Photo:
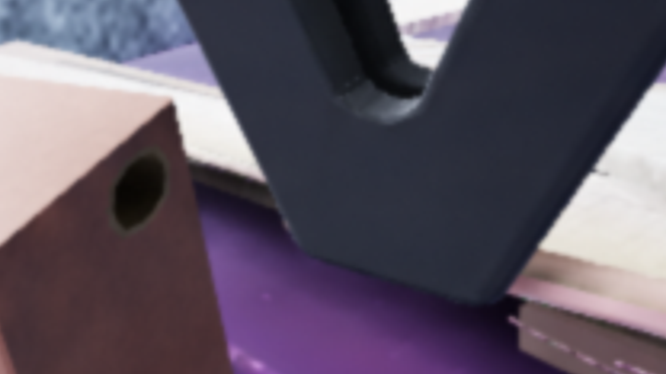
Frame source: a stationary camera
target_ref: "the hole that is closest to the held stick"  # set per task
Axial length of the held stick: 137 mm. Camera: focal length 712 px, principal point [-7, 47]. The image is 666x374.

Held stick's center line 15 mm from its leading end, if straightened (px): [488, 254]
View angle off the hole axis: 55°
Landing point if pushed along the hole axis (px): [136, 173]
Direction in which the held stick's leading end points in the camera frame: [-0.70, -0.10, 0.71]
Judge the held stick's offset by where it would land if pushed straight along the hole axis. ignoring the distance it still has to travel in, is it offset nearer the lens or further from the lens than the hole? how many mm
nearer the lens, 1.3 mm
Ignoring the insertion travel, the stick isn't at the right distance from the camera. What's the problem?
It's too close to the camera.
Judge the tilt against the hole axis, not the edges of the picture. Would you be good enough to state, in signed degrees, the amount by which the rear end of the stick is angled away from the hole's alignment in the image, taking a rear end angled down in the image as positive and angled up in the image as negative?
+2°
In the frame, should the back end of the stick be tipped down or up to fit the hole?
up
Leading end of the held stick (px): [295, 210]
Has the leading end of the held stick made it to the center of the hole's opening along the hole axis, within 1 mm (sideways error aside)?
No
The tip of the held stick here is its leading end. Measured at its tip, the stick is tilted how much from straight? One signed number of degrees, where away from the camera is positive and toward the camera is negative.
-3°
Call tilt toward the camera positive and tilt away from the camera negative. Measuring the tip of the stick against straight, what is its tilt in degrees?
+3°
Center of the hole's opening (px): [140, 190]
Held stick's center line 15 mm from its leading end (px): [490, 261]
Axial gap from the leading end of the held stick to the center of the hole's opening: 17.9 mm
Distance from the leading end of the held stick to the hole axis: 2.2 mm
